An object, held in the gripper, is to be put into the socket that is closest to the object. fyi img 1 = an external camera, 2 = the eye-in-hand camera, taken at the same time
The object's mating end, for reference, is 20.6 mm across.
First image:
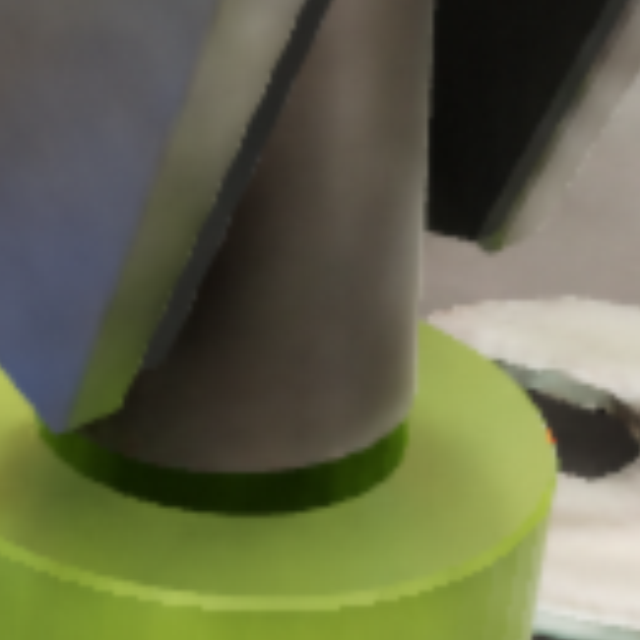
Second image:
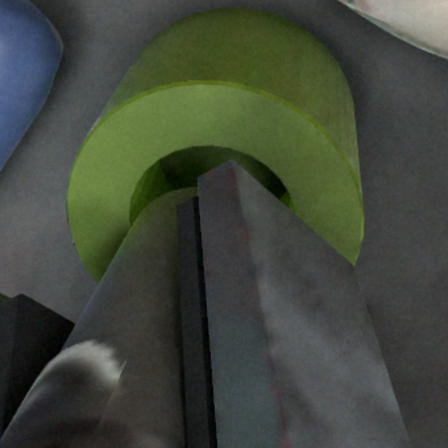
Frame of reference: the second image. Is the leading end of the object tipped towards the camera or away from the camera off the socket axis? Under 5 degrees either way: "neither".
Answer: neither
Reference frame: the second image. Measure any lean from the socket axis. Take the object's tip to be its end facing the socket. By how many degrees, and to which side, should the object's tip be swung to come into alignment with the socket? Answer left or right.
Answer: 4 degrees, left
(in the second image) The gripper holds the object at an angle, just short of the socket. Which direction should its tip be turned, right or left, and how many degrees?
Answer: Left, 4 degrees
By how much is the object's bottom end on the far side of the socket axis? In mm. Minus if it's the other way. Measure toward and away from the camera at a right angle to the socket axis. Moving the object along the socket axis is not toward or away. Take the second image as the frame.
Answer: 3.2
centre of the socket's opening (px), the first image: [220, 417]
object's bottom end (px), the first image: [231, 383]
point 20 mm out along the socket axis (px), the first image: [253, 92]
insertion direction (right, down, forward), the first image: [-0.07, 0.88, 0.46]
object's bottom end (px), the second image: [206, 260]
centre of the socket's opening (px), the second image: [211, 221]
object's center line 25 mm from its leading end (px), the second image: [153, 400]
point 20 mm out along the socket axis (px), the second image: [187, 322]
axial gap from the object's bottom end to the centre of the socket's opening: 3.9 mm
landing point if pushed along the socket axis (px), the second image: [210, 243]
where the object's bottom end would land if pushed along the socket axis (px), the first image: [225, 444]
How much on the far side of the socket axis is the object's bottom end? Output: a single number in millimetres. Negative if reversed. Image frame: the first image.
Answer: -3.2
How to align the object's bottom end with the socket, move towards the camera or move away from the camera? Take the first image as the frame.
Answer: away
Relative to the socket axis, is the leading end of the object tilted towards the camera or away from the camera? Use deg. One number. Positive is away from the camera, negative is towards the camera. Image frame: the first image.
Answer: -1
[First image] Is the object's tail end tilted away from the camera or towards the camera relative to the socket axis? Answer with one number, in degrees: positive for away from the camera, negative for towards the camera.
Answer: 1
